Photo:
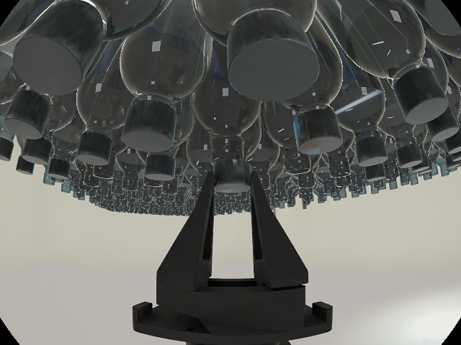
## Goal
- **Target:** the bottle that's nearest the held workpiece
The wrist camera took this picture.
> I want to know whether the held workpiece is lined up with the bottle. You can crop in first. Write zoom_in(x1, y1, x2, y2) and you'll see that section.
zoom_in(180, 120, 280, 220)
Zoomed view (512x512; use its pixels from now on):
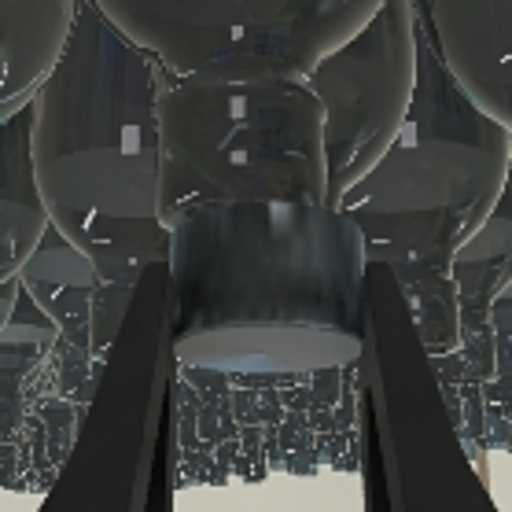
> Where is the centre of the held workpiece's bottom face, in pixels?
[267, 239]
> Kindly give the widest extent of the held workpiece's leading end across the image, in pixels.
189
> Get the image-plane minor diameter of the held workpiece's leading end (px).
68
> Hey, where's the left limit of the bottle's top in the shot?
[157, 223]
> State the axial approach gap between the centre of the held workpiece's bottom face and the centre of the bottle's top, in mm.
2
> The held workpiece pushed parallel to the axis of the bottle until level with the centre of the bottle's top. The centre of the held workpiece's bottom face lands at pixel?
[266, 223]
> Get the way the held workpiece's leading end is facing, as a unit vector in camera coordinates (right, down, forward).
[0.00, -0.94, 0.33]
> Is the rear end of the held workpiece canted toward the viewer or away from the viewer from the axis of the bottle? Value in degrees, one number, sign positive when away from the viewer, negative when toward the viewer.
-4.5
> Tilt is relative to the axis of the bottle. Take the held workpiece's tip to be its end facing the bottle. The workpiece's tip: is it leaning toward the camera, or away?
away
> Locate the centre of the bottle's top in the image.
[241, 221]
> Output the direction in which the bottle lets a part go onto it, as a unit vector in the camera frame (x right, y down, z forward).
[-0.02, -0.97, 0.25]
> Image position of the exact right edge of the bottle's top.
[325, 219]
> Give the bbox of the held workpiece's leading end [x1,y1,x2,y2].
[172, 201, 361, 270]
